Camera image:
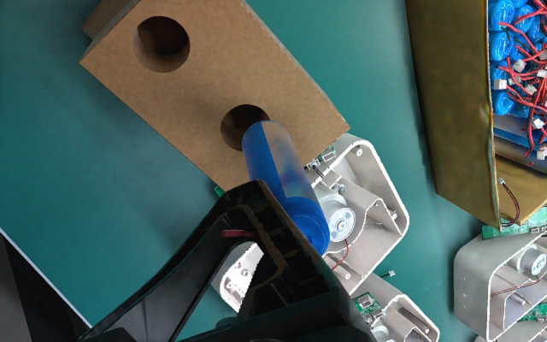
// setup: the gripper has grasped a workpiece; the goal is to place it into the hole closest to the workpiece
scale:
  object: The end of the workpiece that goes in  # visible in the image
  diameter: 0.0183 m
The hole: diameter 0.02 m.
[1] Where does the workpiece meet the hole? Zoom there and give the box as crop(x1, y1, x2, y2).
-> crop(170, 60, 330, 220)
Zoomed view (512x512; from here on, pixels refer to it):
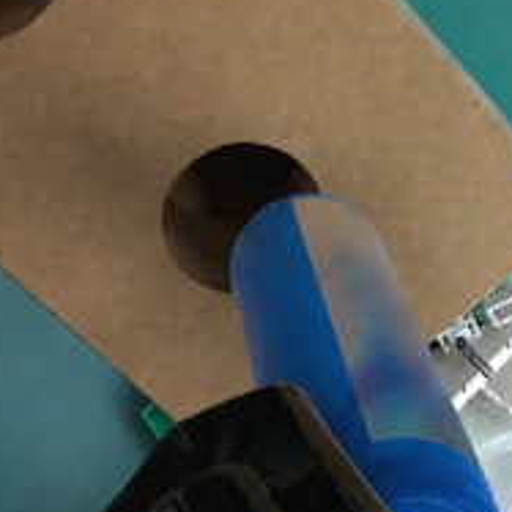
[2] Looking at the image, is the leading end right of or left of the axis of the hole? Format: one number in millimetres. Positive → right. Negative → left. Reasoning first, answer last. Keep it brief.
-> Leading end at (305, 262), hole at (243, 220)
Gap along the axis ≈ 9.0 mm
Pushed straight in, it lands at (295, 231)
Its miss has a component of 46.9 px right
Scale that way ≈ 8.16 px/mm
Offset = 46.9 / 8.16 = 5.7 mm
Answer: 5.7
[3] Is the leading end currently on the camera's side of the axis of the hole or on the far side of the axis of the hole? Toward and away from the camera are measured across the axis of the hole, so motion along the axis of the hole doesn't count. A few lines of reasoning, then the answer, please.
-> Leading end at (305, 262), hole at (243, 220)
Gap along the axis ≈ 9.0 mm
Pushed straight in, it lands at (295, 231)
Its miss has a component of 26.2 px away from the camera
Scale that way ≈ 7.46 px/mm
Offset = 26.2 / 7.46 = 3.5 mm
Answer: Far side
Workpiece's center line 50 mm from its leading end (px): (378, 487)
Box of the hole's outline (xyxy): [161, 142, 324, 293]
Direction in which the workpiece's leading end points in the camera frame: [-0.15, -0.46, 0.88]
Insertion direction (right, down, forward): [-0.15, -0.47, 0.87]
